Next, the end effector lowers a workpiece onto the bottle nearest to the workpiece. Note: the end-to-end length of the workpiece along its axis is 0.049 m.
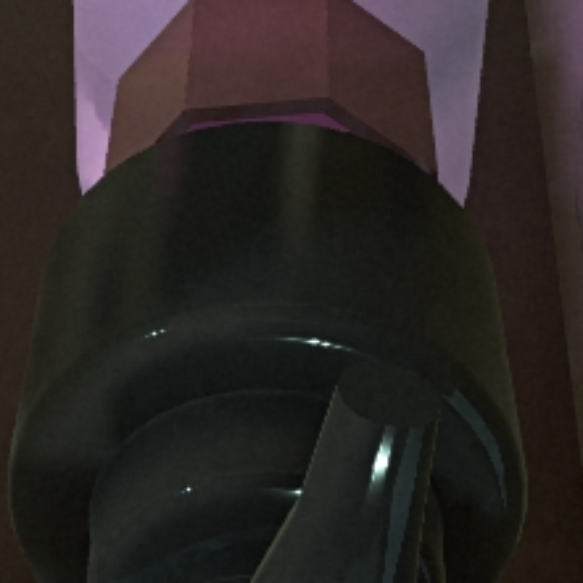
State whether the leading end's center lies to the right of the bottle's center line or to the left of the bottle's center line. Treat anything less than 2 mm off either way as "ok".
ok
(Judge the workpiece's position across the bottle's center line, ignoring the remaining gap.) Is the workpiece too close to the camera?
Yes.
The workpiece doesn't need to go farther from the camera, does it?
Yes, it does.
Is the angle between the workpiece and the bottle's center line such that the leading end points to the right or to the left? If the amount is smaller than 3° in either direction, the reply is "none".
none
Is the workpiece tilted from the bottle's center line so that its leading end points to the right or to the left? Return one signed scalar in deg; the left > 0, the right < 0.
0.3
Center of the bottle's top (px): (274, 245)
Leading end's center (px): (267, 313)
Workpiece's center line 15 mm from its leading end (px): (266, 446)
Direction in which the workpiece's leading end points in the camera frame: [0.02, -0.51, 0.86]
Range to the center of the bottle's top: 15.7 cm
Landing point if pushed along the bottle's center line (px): (269, 228)
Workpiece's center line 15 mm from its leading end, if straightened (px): (265, 447)
